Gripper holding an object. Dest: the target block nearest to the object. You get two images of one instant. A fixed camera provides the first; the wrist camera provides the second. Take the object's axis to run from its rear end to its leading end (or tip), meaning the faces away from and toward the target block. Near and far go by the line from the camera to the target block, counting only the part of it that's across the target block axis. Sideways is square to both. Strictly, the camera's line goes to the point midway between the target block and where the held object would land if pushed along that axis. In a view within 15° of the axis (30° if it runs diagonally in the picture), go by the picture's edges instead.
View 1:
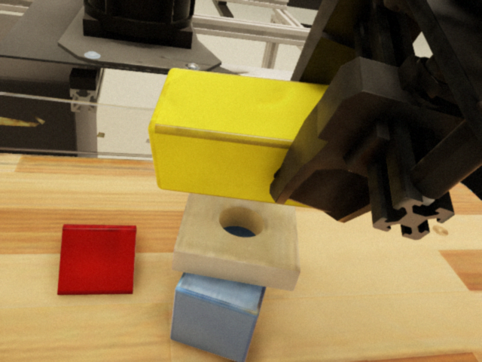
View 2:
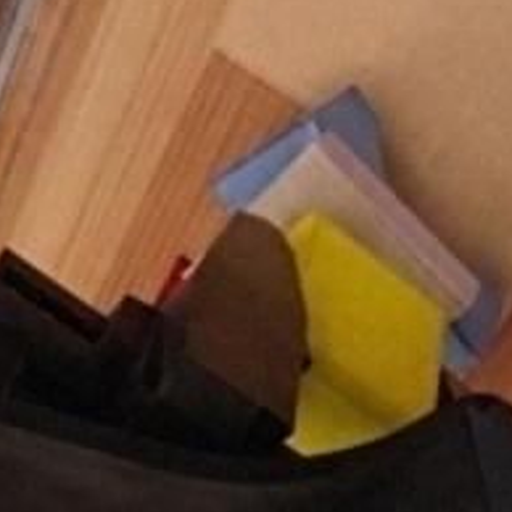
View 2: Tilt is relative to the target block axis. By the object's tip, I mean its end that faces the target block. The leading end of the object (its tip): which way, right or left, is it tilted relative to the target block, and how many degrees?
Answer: Left, 17°

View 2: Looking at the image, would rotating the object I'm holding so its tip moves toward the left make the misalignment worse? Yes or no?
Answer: Yes

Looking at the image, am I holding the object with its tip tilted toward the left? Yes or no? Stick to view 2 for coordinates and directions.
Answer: Yes

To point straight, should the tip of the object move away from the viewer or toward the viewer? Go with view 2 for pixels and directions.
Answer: away
